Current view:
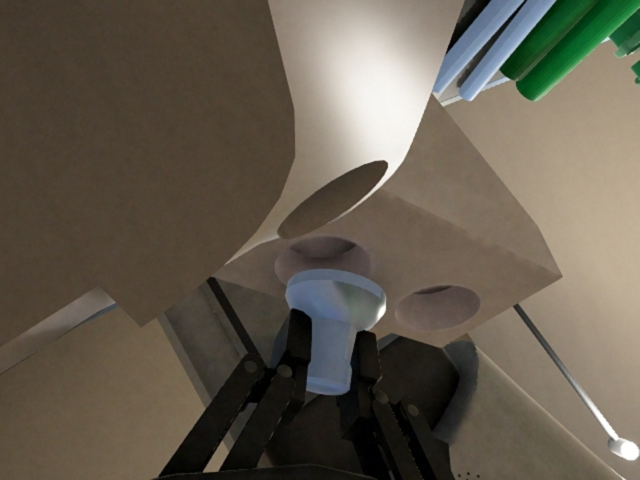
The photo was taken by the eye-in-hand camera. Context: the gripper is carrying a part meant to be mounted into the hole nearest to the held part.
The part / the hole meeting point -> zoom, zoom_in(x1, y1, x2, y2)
zoom_in(260, 170, 490, 400)
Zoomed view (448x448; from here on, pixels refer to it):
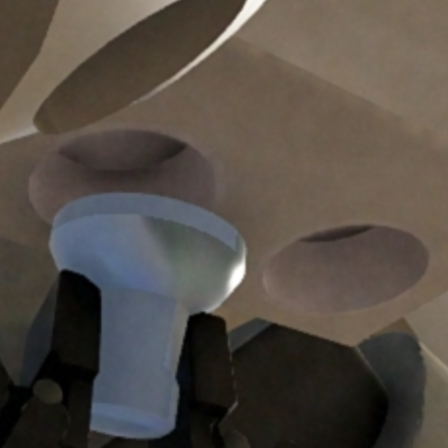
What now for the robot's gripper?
Tilt the part's back end 10.7° right and 8.4° towards the camera, pivoting on its leading end. Move the part 4.5 mm left. Then slide it straight in.
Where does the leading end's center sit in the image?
(148, 240)
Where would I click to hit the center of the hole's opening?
(122, 191)
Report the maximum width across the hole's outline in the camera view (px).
187
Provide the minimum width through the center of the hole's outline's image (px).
114
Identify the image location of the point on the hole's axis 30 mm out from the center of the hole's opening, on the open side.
(126, 335)
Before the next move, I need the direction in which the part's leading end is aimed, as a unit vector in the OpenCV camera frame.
[0.16, -0.83, 0.53]
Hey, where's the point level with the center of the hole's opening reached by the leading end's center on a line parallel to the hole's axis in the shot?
(145, 191)
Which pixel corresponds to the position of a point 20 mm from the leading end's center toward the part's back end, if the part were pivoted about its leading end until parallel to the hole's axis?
(153, 341)
